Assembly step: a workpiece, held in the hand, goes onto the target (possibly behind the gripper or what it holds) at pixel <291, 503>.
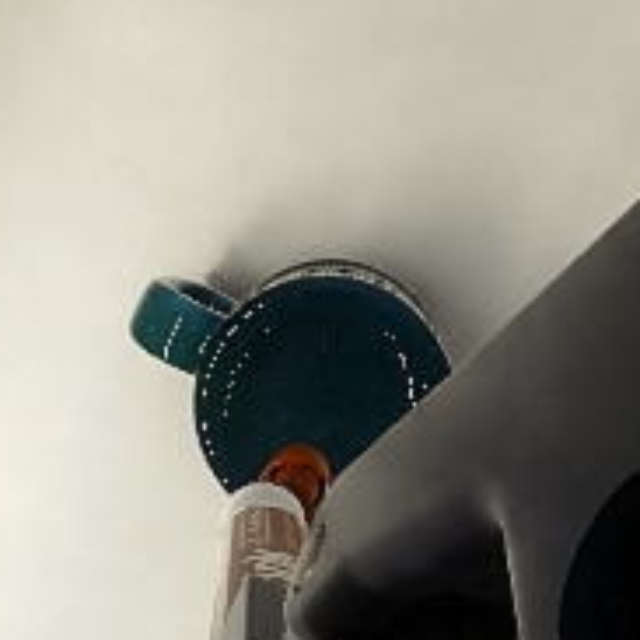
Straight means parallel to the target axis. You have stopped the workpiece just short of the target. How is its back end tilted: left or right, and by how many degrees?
Right, 5.6°

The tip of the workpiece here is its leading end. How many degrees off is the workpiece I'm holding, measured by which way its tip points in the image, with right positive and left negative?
-5.6°

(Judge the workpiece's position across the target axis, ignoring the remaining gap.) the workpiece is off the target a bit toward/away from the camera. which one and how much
away, 3 mm

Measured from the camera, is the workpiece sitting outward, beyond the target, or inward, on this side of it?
Outward

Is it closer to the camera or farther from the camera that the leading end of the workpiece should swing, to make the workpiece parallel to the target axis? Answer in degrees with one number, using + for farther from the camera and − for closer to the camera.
-2.1

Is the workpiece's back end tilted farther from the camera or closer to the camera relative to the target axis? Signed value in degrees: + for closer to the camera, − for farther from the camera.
2.1

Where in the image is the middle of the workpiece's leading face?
[262, 522]

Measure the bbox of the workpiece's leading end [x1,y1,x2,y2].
[221, 482, 304, 562]

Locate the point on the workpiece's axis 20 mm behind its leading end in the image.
[263, 551]

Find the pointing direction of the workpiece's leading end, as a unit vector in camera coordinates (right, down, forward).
[-0.15, -0.07, 0.99]

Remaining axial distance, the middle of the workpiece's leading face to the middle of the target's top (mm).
Unclear from this far: about 0 to 16 mm. A closer look would settle it.

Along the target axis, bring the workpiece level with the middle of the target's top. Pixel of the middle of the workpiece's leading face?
[267, 510]
